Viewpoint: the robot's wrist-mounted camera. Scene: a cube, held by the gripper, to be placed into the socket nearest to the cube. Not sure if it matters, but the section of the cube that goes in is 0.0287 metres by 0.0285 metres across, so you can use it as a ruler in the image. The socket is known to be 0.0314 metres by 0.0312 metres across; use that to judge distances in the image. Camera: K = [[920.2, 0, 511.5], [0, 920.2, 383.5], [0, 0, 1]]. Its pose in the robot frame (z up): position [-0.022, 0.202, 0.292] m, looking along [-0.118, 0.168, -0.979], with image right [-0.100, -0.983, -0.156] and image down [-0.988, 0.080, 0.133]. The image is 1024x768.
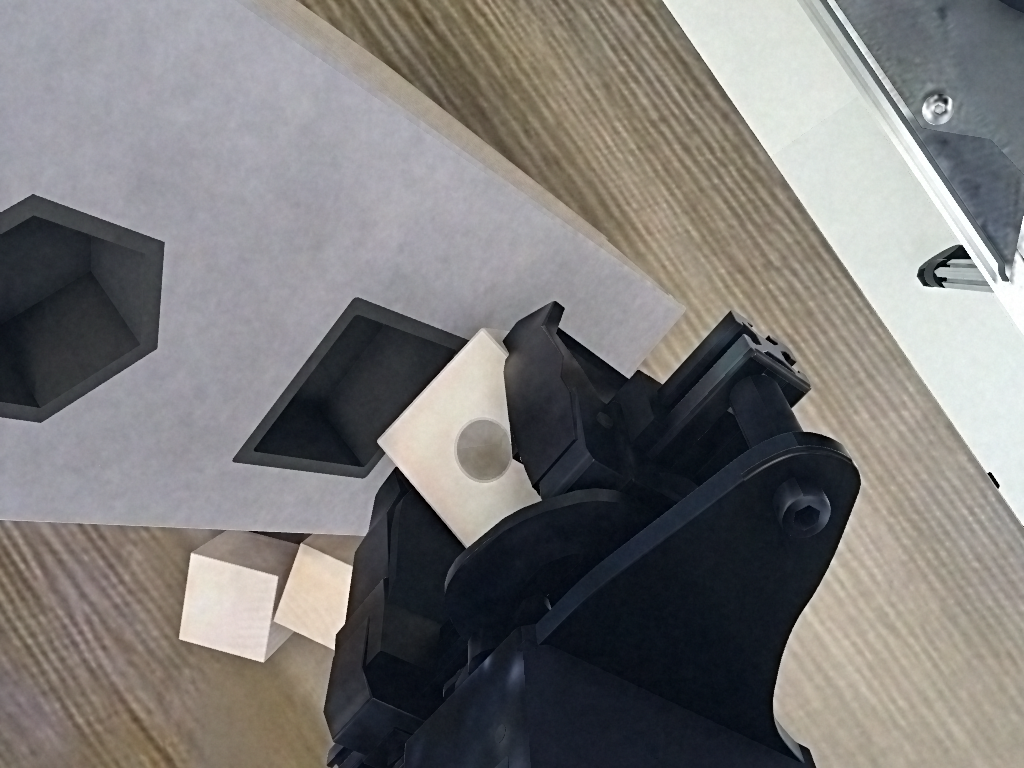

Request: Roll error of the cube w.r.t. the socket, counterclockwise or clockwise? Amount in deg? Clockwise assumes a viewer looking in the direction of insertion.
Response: counterclockwise, 3°
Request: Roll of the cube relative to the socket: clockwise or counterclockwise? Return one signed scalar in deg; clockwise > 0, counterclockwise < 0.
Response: -3
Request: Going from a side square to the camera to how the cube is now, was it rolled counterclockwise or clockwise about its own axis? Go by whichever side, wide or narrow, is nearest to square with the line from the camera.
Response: counterclockwise
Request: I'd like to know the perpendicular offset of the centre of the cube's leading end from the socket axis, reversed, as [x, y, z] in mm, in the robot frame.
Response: [-8.4, 12.5, 5.6]
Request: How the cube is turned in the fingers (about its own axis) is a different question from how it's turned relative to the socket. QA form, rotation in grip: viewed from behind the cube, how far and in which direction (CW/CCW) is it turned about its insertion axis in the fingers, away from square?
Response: 8° CW
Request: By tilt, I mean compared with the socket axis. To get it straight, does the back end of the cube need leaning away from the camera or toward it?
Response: Toward the camera
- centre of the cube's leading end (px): (463, 383)
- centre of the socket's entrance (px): (360, 398)
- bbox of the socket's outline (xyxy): [252, 313, 457, 467]
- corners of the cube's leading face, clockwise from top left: (479, 322), (544, 332), (450, 433), (374, 441)
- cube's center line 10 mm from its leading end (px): (498, 423)
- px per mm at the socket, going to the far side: 3.0
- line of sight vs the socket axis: 56°
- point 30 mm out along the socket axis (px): (453, 510)
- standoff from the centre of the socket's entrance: 11.7 mm
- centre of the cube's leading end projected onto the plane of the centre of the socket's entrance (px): (428, 344)
